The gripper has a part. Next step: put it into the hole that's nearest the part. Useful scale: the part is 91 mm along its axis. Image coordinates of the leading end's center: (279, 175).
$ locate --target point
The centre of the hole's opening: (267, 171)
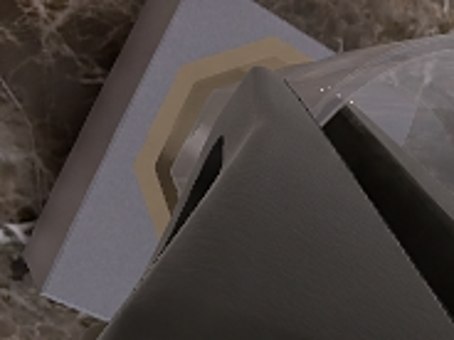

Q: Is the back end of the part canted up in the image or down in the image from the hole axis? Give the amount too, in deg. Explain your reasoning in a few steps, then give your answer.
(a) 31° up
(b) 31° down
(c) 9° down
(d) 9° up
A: Leading end at (279, 175)
10 mm back along its center line: (291, 182)
If it were straight, that would be at (296, 177)
The difference has a component of 5.2 px down in the image
At about 3.46 px/mm, that's 5.2 / 3.46 = 1.5 mm
Its back end leans asin(1.5 / 10) = 9° that way, so its leading end points up in the image
Final answer: c
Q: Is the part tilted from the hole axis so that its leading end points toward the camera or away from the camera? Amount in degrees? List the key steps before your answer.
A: Leading end at (279, 175)
10 mm back along its center line: (291, 182)
If it were straight, that would be at (296, 177)
The difference has a component of 3.4 px toward the camera
At about 3.03 px/mm, that's 3.4 / 3.03 = 1.1 mm
Its back end leans asin(1.1 / 10) = 6° that way, so its leading end points away from the camera
Final answer: Away, 6°
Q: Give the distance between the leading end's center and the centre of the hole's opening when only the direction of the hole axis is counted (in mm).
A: 8.8 mm
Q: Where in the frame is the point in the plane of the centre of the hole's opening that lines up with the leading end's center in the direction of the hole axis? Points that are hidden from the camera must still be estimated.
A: (266, 173)
